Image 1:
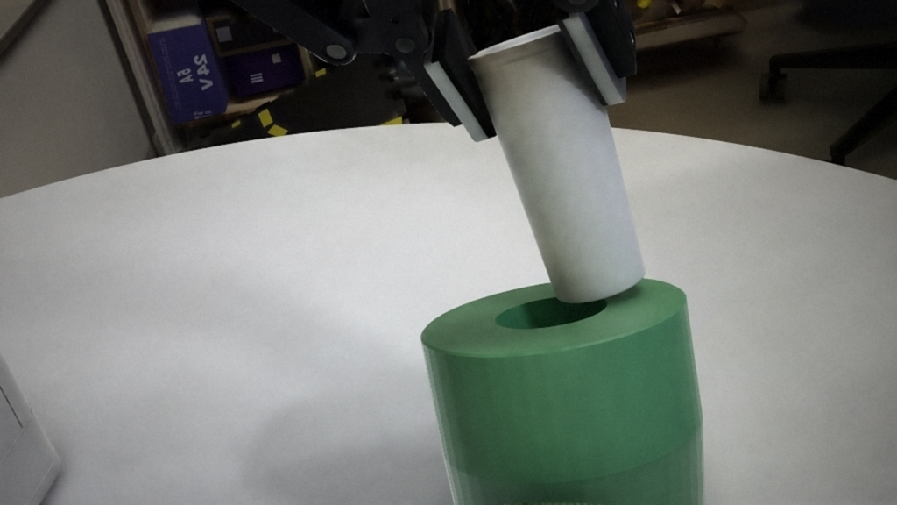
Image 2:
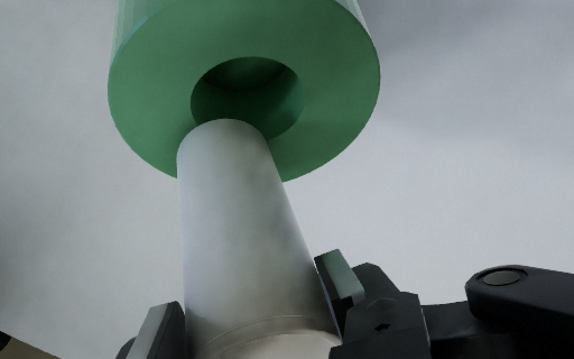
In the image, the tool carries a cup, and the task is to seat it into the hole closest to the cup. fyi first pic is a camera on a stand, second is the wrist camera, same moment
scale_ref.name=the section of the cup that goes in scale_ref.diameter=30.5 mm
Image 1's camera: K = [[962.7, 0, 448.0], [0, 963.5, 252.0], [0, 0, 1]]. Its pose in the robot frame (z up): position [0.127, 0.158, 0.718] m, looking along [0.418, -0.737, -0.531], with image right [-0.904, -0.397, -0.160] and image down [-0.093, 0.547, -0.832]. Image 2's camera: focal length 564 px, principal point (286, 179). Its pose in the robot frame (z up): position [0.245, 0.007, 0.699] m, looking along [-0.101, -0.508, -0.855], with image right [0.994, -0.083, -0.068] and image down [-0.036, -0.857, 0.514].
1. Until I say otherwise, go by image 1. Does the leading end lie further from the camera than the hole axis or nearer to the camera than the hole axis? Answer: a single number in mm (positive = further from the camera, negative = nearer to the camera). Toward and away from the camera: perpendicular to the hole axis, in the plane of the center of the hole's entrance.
11.6
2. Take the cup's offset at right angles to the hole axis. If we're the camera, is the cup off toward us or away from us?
away from us
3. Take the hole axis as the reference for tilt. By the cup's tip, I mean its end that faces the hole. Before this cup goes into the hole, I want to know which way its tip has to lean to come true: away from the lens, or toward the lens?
Toward the lens
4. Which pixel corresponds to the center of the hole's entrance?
(550, 311)
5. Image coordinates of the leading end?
(600, 284)
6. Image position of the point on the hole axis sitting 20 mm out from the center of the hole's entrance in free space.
(539, 246)
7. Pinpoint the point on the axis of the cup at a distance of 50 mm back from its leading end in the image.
(553, 130)
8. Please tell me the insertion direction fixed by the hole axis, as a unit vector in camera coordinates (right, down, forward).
[0.18, 0.97, 0.17]
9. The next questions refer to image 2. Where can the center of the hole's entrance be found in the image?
(248, 103)
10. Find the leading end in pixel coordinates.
(222, 155)
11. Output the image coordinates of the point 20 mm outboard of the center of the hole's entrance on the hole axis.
(255, 152)
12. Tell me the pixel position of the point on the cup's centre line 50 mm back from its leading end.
(249, 279)
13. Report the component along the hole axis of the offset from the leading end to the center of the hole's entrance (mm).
3.2 mm
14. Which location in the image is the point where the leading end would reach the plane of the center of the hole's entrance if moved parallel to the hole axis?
(221, 148)
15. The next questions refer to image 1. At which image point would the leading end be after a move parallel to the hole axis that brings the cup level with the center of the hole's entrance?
(602, 294)
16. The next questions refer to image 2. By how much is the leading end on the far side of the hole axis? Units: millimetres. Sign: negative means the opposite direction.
17.4
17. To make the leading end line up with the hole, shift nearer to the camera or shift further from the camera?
Nearer
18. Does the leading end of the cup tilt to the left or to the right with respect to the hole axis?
Left
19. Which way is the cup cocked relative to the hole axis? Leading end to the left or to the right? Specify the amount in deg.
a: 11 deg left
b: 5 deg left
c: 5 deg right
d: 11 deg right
b
